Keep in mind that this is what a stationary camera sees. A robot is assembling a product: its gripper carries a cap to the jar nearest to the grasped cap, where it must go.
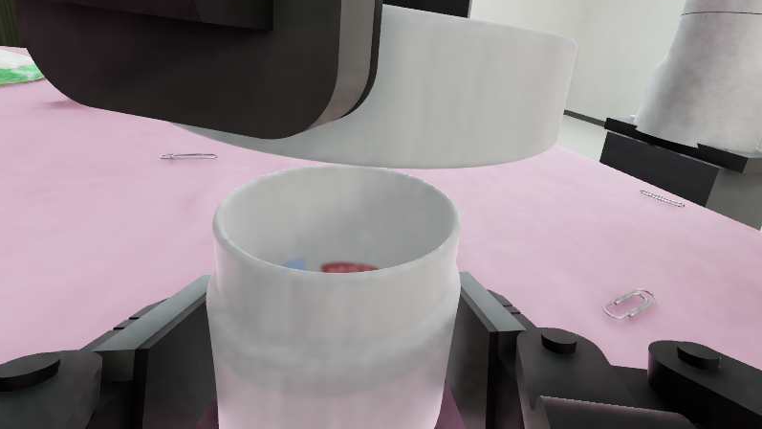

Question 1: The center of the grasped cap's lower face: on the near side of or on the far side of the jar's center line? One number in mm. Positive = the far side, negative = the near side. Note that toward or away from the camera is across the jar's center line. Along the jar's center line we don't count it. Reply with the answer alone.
-10.6
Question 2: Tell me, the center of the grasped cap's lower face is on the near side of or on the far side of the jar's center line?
near side
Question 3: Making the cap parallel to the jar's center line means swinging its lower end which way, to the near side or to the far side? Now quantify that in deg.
0 degrees
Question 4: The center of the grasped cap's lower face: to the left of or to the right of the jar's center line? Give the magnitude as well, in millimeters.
right, 3.7 mm
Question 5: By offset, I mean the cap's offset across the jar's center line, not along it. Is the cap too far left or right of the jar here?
right
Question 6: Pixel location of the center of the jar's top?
(346, 203)
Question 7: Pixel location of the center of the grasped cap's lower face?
(374, 108)
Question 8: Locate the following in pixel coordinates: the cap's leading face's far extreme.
(372, 85)
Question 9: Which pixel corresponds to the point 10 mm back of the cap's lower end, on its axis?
(380, 40)
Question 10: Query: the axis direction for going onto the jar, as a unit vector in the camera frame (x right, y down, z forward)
[-0.13, 0.95, 0.29]
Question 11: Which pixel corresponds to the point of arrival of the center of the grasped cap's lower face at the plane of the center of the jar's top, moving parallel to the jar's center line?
(365, 231)
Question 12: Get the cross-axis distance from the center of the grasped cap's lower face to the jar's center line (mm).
11.2 mm
